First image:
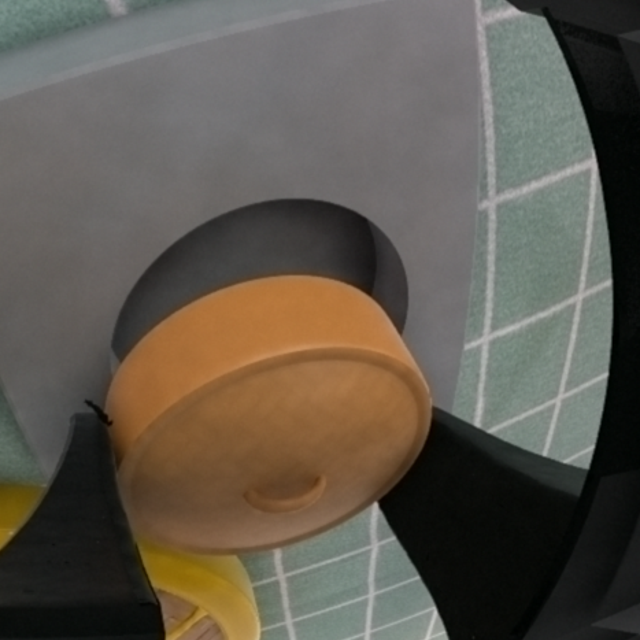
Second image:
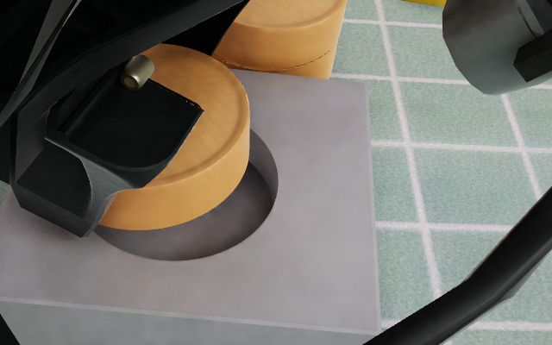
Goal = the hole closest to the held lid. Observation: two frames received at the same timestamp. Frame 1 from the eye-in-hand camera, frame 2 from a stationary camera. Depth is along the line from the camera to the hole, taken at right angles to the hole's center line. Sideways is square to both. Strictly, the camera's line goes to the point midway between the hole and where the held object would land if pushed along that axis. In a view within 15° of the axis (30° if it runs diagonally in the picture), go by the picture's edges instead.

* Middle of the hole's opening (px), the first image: (267, 344)
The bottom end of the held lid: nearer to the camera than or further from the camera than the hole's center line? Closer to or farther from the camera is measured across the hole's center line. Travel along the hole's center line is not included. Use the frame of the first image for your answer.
Further
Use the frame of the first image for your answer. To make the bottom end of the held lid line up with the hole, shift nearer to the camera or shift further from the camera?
Nearer
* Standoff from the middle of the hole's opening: 5.1 mm
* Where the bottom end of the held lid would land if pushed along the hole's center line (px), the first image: (250, 383)
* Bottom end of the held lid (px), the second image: (149, 150)
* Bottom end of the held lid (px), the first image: (257, 400)
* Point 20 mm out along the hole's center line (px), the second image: (176, 130)
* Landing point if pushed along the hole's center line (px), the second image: (149, 161)
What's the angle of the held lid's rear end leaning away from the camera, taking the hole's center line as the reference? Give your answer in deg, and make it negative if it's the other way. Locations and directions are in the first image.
+3
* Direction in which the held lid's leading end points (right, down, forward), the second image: [-0.03, 0.67, 0.74]
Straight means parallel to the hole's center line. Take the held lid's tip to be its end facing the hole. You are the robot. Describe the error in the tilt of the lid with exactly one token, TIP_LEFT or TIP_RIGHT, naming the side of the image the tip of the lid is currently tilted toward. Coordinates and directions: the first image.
TIP_RIGHT
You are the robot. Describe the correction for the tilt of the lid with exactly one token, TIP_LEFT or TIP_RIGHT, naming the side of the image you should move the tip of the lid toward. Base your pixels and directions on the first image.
TIP_LEFT
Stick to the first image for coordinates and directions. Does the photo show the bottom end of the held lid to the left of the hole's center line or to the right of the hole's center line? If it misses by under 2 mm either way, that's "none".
Left
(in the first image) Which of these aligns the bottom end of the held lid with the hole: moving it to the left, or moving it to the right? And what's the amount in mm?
Right, 6.3 mm
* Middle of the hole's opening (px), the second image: (177, 175)
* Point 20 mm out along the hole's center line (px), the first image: (299, 416)
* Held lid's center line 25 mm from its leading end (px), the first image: (289, 504)
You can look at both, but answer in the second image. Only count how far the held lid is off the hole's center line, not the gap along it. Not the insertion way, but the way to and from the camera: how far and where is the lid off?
6.2 mm too far from the camera
